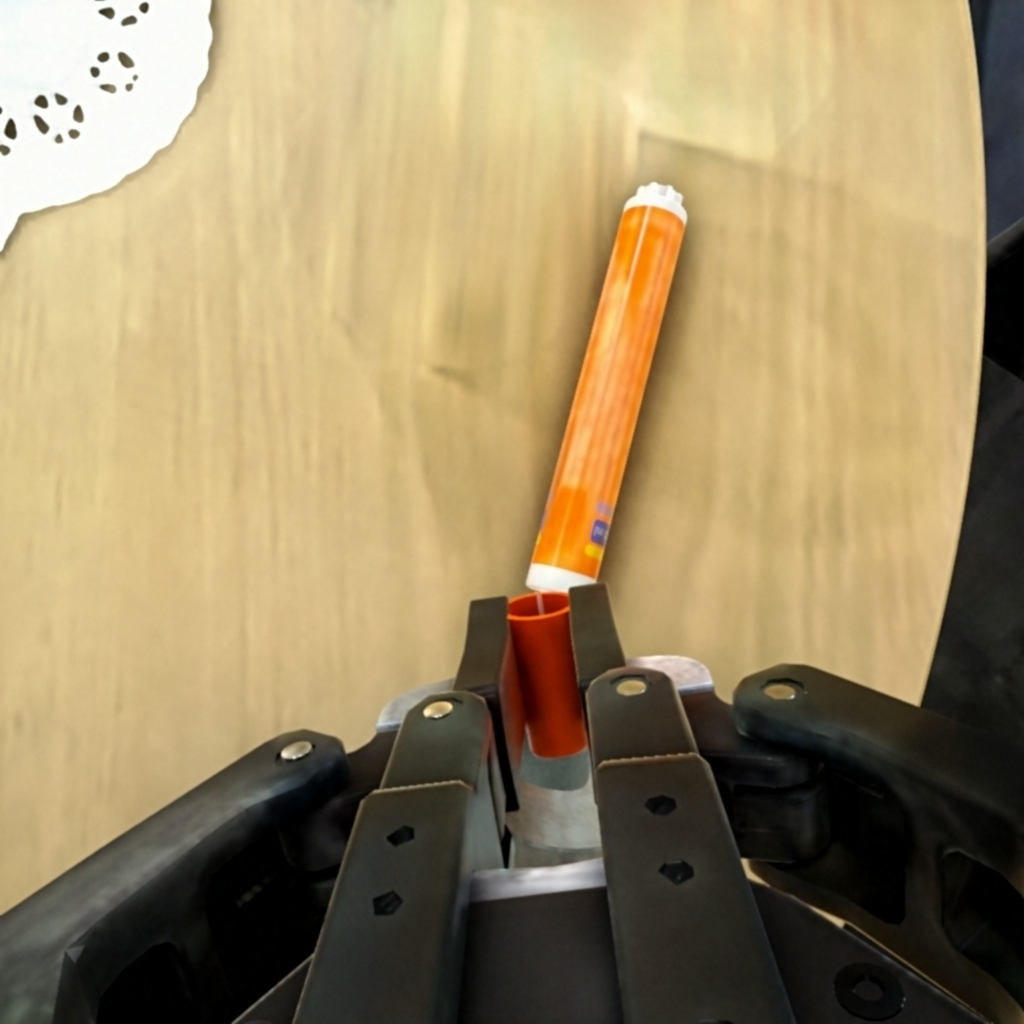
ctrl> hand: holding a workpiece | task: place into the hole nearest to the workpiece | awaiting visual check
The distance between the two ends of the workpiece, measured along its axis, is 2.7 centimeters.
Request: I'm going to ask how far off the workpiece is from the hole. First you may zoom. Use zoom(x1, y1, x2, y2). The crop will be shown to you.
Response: zoom(450, 590, 780, 920)
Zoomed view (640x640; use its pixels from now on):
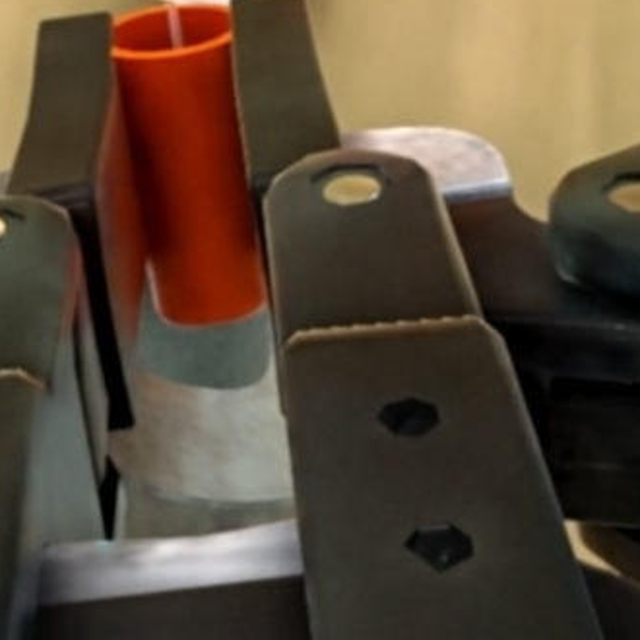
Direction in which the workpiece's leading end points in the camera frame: [0.15, 0.97, 0.20]
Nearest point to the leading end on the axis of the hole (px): [207, 287]
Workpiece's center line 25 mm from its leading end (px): [174, 52]
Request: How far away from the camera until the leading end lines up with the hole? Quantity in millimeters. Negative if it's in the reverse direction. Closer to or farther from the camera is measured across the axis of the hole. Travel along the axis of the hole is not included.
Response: 1.6
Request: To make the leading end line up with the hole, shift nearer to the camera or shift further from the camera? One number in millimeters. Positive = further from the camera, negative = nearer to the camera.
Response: 1.6
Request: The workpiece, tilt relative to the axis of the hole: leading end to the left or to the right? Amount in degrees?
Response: Right, 24°
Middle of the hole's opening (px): [193, 327]
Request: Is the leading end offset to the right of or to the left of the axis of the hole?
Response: Right
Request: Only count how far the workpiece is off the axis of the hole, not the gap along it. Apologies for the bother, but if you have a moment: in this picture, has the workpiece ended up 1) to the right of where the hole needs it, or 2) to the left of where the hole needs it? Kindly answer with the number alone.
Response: 1
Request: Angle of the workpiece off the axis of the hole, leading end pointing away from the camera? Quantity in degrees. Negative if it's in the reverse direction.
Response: -11
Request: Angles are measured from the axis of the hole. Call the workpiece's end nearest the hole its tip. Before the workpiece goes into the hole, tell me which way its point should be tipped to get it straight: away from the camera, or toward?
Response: Away
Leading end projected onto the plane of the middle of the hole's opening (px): [197, 340]
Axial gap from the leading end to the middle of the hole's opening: 5.3 mm
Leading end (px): [211, 300]
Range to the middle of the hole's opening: 16.6 cm
